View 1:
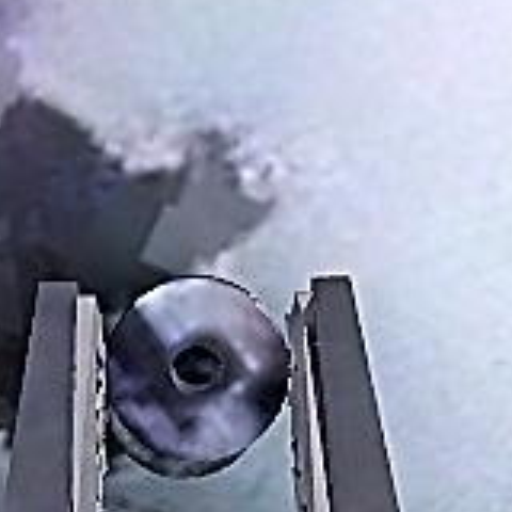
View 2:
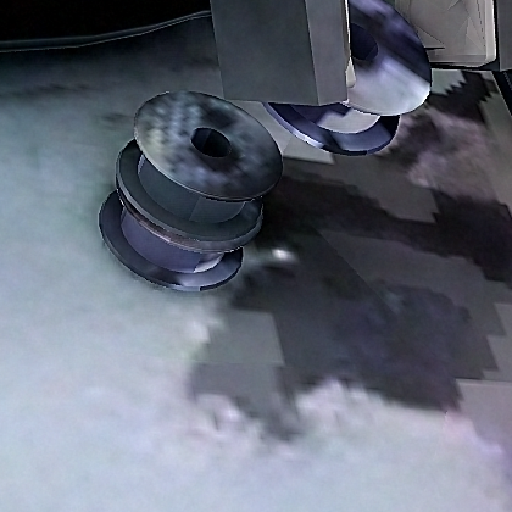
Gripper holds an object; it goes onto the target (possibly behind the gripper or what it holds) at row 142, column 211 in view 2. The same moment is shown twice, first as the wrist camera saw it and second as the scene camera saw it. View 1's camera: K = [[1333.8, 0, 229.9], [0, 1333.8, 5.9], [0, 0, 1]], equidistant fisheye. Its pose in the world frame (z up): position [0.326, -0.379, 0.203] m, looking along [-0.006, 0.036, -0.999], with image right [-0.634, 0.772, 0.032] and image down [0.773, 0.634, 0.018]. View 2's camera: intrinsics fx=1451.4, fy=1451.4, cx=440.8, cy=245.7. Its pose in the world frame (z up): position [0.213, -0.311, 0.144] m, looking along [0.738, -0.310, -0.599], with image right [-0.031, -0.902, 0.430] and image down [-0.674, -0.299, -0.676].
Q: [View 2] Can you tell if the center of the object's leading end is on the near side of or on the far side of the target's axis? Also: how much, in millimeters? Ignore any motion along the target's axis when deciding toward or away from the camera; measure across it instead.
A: near side, 10.0 mm

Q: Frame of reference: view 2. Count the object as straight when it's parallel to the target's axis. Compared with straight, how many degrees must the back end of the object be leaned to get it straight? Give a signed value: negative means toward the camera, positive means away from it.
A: +6°

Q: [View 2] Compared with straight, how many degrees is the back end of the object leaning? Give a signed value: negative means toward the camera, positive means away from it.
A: -6°

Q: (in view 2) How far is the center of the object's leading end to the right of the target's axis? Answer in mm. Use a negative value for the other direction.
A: +9.9

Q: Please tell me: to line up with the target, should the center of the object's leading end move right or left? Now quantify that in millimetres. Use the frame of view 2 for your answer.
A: left, 9.9 mm

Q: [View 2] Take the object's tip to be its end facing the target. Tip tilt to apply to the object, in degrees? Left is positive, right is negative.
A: -7°

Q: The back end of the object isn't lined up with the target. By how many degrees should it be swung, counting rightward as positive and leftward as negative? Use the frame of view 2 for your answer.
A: -7°
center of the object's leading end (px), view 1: (196, 362)
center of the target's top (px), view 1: (184, 409)
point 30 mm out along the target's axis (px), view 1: (184, 485)
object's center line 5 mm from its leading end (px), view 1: (196, 367)
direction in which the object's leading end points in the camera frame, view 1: [-0.03, 0.14, 0.99]
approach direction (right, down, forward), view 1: [-0.03, -0.02, 1.00]
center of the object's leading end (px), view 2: (322, 87)
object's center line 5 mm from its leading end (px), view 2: (341, 62)
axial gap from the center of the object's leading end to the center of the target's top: 23.2 mm
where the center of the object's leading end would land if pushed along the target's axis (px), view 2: (256, 214)
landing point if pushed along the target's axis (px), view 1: (195, 316)
